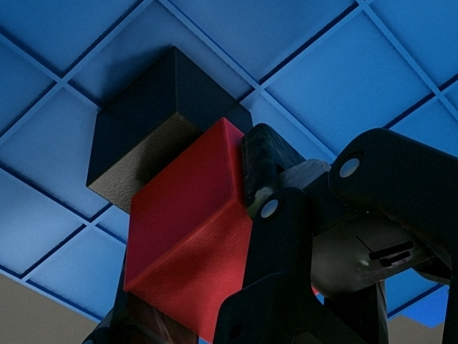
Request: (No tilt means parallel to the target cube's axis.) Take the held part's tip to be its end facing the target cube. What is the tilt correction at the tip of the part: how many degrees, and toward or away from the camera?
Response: 6° toward the camera

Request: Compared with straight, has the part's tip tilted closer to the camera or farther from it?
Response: Farther from the camera.

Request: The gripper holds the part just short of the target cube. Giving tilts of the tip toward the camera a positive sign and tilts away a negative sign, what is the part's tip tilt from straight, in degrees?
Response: -6°

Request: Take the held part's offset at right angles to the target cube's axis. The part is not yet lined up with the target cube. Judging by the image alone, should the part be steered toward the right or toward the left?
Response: Toward the left

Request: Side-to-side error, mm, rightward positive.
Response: 12 mm

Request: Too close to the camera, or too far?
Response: Too far.

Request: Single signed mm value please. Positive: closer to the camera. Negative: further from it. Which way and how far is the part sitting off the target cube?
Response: -1
